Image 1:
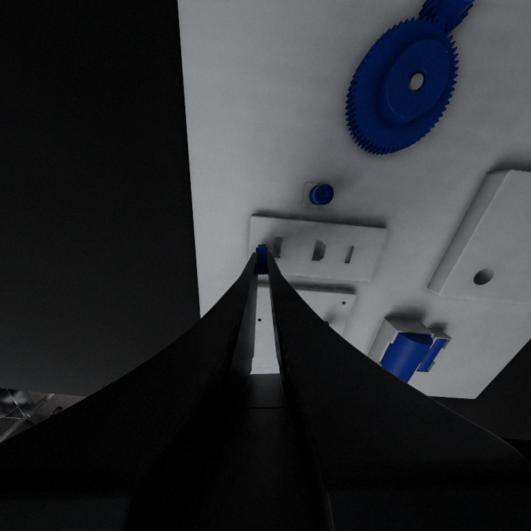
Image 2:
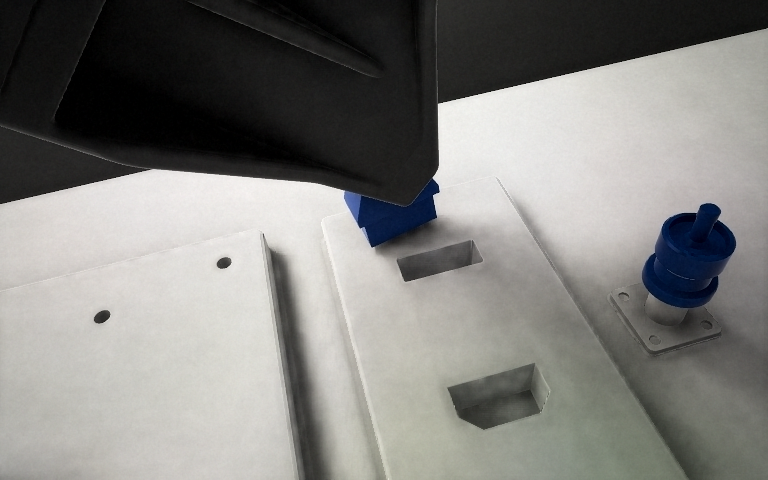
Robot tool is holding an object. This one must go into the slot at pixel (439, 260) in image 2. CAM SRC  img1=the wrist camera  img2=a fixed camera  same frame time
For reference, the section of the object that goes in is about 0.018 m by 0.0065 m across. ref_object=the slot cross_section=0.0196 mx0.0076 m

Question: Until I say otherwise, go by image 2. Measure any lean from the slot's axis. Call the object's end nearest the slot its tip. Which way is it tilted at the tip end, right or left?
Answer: right

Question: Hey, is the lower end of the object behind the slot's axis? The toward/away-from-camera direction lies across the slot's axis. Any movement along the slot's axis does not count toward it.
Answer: yes

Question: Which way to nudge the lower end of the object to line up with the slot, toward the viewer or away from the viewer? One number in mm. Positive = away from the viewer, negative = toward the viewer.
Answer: -11

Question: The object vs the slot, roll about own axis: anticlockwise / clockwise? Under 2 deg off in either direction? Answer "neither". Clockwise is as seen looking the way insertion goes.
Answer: anticlockwise

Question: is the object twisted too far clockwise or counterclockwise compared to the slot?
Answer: counterclockwise

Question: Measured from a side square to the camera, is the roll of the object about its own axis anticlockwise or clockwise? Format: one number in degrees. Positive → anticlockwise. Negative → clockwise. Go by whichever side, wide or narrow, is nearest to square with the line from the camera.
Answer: 13
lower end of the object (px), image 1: (262, 253)
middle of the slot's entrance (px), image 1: (277, 247)
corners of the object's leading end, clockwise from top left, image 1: (258, 244), (265, 244), (266, 262), (259, 263)
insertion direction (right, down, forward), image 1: [0.01, -0.38, 0.93]
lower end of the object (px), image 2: (399, 224)
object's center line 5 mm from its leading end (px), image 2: (395, 210)
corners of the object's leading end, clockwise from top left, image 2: (362, 230), (426, 201), (437, 217), (371, 247)
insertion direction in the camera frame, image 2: [0.09, 0.68, 0.72]
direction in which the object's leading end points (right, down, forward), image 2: [0.20, 0.63, 0.75]
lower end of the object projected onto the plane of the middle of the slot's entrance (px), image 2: (400, 231)
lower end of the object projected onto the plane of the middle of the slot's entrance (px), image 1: (262, 253)

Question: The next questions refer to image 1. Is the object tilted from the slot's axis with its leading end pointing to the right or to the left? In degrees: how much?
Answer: left, 1 deg

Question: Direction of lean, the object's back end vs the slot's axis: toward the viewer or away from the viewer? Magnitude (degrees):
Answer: away, 7 deg

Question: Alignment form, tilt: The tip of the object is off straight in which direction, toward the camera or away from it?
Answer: The tip is off straight by 7° toward the camera.

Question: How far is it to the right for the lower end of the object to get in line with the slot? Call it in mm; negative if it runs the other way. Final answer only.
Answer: 13

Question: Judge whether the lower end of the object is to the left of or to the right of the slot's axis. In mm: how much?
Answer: left, 13 mm
